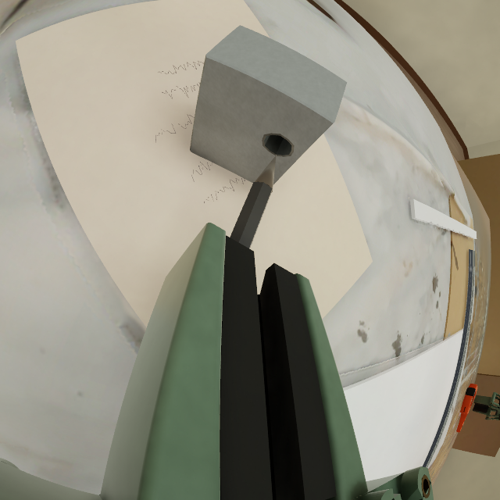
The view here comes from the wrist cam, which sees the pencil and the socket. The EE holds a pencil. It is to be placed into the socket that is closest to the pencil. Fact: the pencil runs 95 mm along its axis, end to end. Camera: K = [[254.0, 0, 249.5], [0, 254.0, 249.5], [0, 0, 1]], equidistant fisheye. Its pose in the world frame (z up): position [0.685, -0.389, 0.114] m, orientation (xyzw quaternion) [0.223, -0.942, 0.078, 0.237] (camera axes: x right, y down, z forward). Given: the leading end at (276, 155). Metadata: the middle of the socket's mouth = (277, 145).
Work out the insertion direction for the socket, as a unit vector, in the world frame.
[0.00, -1.00, 0.00]

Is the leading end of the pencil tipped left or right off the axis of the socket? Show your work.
Leading end at (276, 155)
30 mm back along its center line: (245, 228)
If it were straight, that would be at (241, 229)
The difference has a component of 3.4 px right
At about 3.37 px/mm, that's 3.4 / 3.37 = 1.0 mm
Its rear end leans asin(1.0 / 30) = 2° that way, so its leading end points left
Answer: Left

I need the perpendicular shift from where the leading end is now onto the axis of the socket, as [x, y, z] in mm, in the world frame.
[1.4, 0.0, 1.2]

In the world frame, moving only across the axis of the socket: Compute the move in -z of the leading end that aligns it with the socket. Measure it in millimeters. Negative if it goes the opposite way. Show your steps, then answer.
Move right ≈ -0.9 mm, along [-0.93, 0.00, 0.36]
Move away from the camera ≈ -1.6 mm, along [-0.36, 0.00, -0.93]
z: -0.9 × 0.36 + -1.6 × -0.93 = 1.2 mm
Answer: -1.2

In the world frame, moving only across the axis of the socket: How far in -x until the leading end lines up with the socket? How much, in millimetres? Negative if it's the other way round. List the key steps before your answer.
Move right ≈ -0.9 mm, along [-0.93, 0.00, 0.36]
Move away from the camera ≈ -1.6 mm, along [-0.36, 0.00, -0.93]
x: -0.9 × -0.93 + -1.6 × -0.36 = 1.4 mm
Answer: -1.4

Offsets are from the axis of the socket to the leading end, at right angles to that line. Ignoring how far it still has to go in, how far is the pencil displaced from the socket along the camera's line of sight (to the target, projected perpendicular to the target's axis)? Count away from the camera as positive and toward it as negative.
+1.6 mm

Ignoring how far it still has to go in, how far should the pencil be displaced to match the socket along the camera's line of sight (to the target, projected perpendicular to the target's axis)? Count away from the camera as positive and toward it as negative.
-1.6 mm

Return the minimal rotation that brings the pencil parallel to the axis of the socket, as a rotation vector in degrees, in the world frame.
[-4, 0, -1]

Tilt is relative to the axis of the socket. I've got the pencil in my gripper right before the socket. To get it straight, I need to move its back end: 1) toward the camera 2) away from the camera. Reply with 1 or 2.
2

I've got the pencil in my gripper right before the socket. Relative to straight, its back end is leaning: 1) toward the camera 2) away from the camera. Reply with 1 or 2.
1
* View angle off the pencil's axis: 50°
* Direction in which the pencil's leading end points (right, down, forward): [0.34, -0.89, 0.31]

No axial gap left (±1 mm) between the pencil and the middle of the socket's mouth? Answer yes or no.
No
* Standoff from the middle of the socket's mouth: 3.0 mm
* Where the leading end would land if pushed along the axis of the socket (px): (279, 149)
